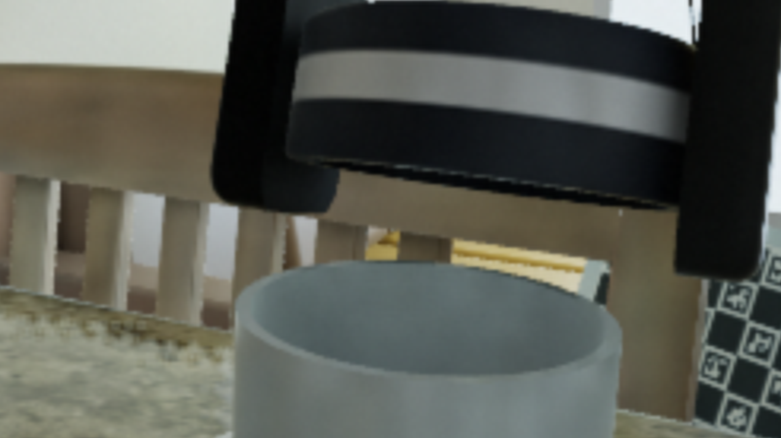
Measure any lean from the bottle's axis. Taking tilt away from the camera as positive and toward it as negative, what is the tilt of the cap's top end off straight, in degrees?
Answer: +13°
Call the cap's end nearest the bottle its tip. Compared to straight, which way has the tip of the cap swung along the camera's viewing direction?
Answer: Toward the camera
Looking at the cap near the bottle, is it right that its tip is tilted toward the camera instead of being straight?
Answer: Yes
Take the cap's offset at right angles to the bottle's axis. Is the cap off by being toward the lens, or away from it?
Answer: Away from the lens, 19 mm.
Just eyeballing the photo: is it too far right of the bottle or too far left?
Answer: It's too far right.
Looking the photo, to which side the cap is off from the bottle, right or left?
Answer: Right
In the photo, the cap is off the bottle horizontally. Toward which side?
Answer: The right side
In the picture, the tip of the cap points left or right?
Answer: left
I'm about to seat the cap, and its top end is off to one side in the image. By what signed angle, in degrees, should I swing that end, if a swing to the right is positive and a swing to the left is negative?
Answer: -4°
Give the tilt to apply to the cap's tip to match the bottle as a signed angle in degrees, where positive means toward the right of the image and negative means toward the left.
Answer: +4°
